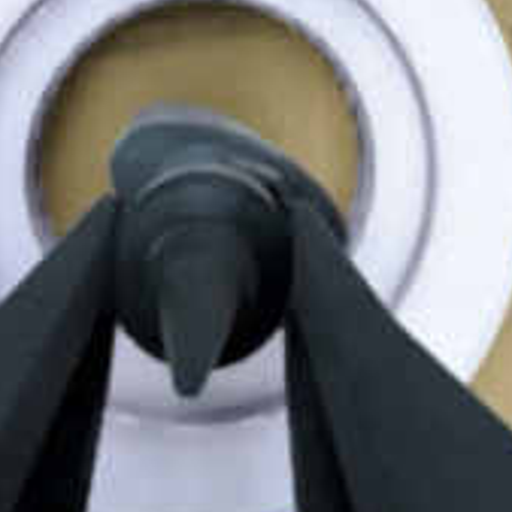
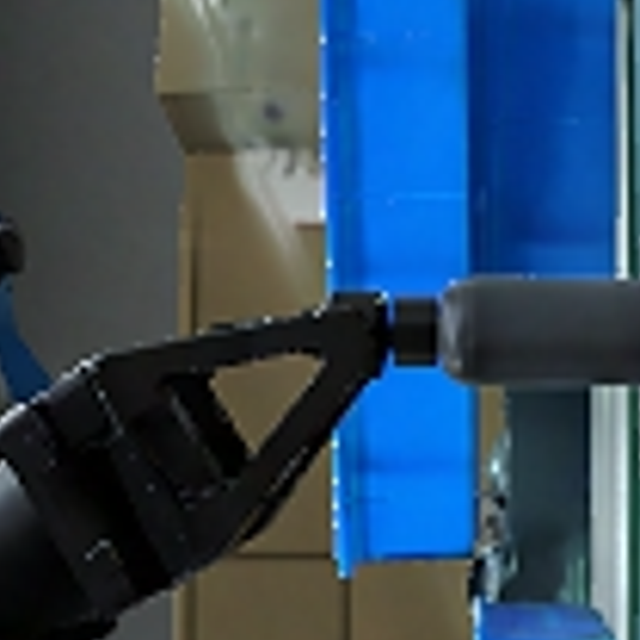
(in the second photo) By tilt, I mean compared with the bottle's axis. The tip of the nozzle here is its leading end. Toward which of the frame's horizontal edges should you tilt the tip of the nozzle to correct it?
Toward the top edge
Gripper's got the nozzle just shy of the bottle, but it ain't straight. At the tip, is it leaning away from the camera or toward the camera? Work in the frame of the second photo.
Toward
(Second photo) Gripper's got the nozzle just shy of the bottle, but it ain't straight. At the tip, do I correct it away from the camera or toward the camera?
Away
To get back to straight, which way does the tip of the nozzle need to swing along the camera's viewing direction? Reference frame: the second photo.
Away from the camera
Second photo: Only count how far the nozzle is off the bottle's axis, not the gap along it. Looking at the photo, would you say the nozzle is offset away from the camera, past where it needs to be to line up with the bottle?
Yes
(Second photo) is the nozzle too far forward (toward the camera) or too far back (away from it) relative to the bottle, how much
too far back, 6.7 mm
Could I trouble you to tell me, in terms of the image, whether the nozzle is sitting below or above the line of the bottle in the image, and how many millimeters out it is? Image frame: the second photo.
Below, 1.5 mm
